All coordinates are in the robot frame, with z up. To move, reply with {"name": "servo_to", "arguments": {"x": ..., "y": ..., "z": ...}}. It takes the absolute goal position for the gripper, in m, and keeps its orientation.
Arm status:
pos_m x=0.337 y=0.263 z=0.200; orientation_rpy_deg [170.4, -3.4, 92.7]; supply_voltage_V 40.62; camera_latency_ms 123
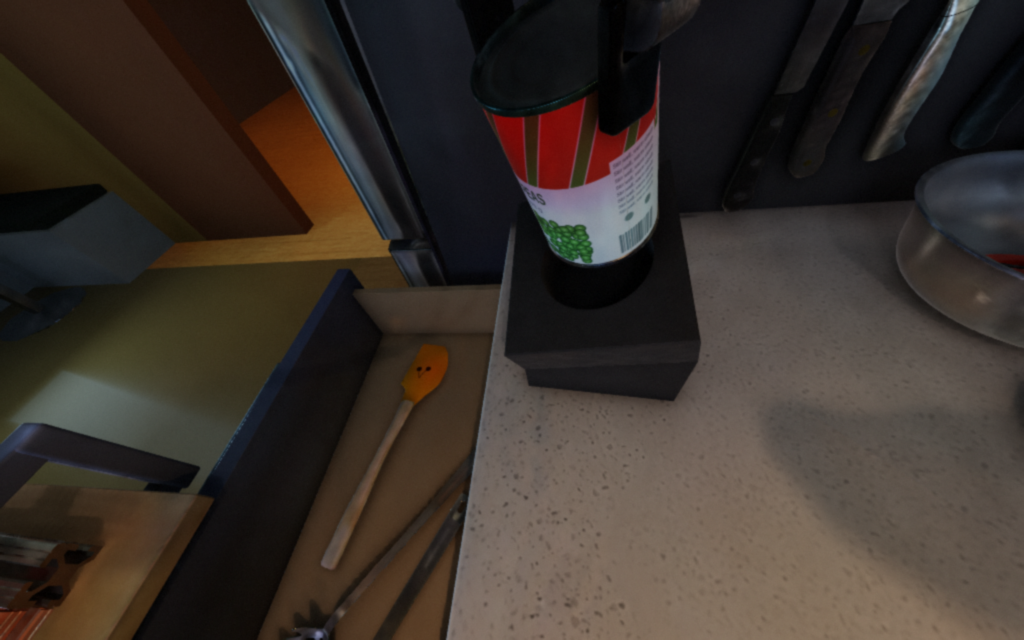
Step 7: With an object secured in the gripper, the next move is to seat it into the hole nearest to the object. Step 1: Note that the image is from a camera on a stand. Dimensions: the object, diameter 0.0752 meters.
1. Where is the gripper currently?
x=0.337 y=0.263 z=0.200
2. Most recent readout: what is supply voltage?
40.62 V
